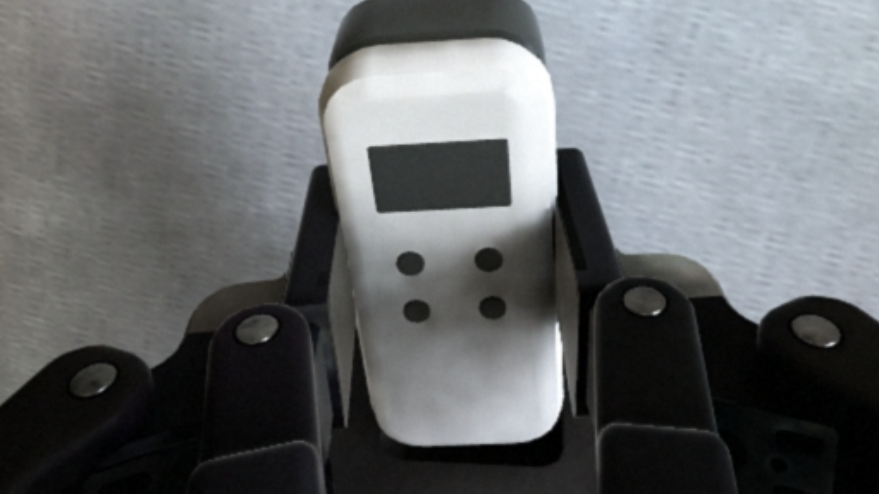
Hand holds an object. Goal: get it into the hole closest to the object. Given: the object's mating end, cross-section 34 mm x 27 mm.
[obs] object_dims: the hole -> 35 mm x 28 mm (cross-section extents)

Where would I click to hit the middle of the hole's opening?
[473, 393]
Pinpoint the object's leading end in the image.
[469, 388]
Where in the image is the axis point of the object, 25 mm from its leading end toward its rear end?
[459, 292]
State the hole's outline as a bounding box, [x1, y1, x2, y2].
[376, 330, 565, 468]
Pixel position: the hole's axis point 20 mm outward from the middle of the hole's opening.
[467, 328]
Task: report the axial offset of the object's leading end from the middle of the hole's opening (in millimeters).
6.3 mm
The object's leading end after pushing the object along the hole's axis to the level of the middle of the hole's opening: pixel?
[471, 407]
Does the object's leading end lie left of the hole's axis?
Yes
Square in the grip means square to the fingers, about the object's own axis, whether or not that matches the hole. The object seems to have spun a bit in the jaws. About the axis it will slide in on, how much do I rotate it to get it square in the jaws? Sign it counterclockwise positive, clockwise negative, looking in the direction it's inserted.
3°
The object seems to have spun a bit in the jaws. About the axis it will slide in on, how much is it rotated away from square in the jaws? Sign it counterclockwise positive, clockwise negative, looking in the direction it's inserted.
-3°
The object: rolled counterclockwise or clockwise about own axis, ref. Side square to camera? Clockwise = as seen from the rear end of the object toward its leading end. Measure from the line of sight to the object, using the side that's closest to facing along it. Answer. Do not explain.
Clockwise
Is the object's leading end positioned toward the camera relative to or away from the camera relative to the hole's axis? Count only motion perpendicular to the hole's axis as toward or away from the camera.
Toward
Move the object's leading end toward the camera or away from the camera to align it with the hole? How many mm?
Away, 3.0 mm
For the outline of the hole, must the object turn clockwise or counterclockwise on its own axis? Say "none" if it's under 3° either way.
Clockwise
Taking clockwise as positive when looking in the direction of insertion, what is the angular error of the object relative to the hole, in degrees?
-5°
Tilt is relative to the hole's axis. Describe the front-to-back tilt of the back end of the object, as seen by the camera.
Leaning away from the camera
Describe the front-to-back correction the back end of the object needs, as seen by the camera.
Leaning toward the camera
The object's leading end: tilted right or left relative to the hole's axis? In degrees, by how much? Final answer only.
0°
